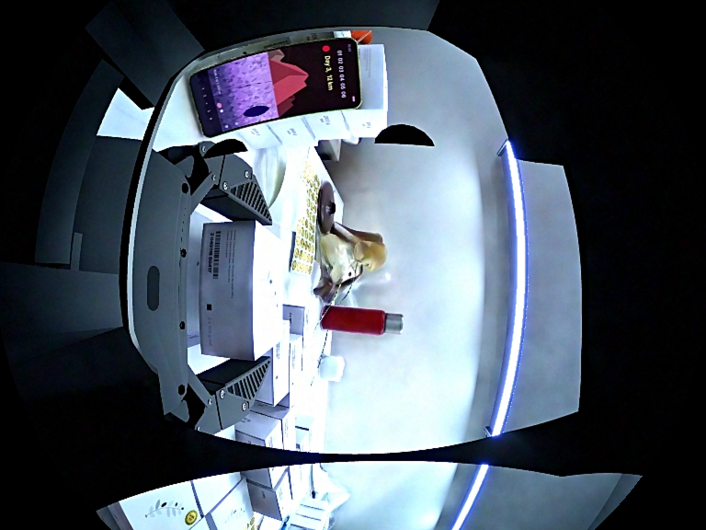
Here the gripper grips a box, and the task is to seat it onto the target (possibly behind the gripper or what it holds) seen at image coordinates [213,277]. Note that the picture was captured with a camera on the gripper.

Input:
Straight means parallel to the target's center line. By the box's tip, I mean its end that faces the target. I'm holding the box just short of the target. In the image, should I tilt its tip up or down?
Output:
Up

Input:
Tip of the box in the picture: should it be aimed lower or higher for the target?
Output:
higher

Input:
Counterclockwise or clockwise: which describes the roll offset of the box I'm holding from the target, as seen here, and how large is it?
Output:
Counterclockwise, 4.0°.

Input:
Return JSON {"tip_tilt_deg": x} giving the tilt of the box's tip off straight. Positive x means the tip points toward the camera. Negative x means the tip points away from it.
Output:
{"tip_tilt_deg": 10.9}

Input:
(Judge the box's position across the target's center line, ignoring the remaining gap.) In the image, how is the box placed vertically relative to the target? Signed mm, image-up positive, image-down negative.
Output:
-10 mm
